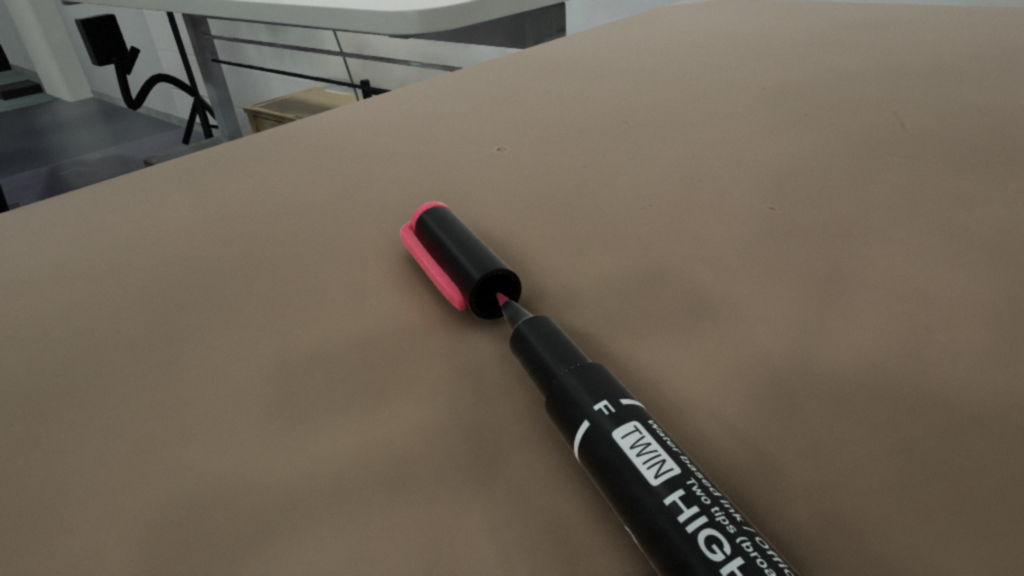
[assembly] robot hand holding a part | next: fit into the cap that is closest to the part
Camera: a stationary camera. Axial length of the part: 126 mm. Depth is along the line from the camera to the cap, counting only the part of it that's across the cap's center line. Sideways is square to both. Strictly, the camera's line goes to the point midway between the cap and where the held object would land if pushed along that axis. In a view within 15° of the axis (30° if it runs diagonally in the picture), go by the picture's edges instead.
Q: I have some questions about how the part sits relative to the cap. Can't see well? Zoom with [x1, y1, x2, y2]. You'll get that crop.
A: [410, 200, 600, 390]
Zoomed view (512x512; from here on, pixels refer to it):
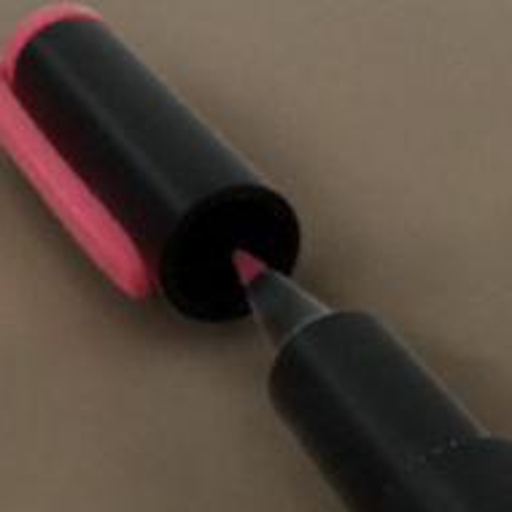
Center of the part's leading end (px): [237, 253]
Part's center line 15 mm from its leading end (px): [329, 366]
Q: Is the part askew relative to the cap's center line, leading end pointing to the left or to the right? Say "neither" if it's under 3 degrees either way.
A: neither
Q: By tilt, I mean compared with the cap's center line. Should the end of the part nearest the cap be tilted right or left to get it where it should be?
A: left
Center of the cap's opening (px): [232, 256]
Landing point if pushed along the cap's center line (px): [221, 235]
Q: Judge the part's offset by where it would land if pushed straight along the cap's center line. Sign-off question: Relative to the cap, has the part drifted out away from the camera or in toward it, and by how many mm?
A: In toward the camera, 1.9 mm
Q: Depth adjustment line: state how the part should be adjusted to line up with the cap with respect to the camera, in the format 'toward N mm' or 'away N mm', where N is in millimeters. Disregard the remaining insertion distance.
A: away 1.9 mm
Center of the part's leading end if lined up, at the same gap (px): [247, 273]
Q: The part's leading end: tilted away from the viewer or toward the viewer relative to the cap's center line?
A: Away
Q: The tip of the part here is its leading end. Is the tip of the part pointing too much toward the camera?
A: No
